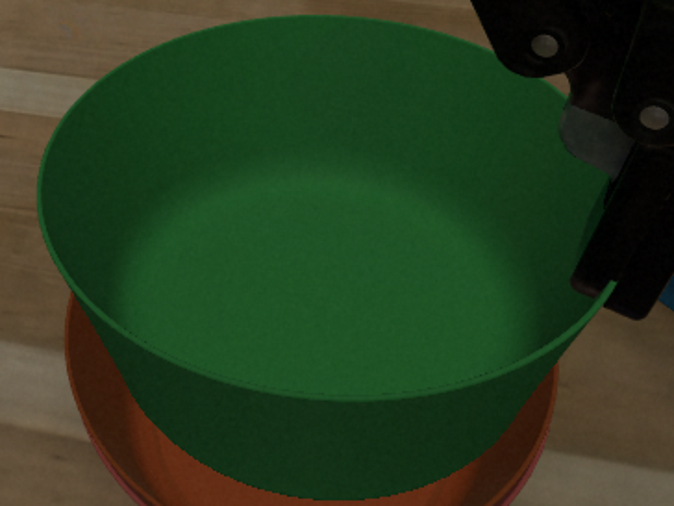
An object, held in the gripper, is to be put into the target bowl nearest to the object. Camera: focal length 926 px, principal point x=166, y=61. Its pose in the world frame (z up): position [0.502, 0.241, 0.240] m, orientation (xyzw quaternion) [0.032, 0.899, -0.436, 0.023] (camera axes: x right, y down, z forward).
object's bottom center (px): x=316, y=315
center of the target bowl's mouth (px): x=302, y=312
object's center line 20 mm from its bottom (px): x=318, y=253
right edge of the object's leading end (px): x=528, y=330
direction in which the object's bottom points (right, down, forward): [0.07, 0.84, 0.54]
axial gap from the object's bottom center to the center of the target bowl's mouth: 8.9 mm
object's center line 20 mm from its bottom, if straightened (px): x=319, y=260
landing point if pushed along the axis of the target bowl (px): x=315, y=337
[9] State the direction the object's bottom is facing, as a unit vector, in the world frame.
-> [0.00, 0.10, -1.00]
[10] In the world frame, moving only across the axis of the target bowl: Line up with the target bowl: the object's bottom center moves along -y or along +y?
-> -y
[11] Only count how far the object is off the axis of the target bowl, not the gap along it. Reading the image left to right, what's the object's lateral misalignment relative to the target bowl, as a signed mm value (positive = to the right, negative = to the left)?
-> +3.3 mm
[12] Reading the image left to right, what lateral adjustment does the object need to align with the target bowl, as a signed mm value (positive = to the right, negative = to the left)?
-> -3.3 mm
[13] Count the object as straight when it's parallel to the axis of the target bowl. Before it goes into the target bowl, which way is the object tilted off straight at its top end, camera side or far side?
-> Far side
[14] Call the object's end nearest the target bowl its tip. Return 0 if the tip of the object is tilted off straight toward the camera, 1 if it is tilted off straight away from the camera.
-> 0
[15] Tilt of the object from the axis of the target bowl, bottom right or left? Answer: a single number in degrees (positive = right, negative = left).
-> 1
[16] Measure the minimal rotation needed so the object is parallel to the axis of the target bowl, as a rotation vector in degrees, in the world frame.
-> [-6, 0, 0]
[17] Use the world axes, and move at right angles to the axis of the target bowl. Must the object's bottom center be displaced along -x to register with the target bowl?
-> no
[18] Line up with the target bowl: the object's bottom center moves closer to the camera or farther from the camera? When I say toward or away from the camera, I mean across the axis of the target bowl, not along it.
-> farther
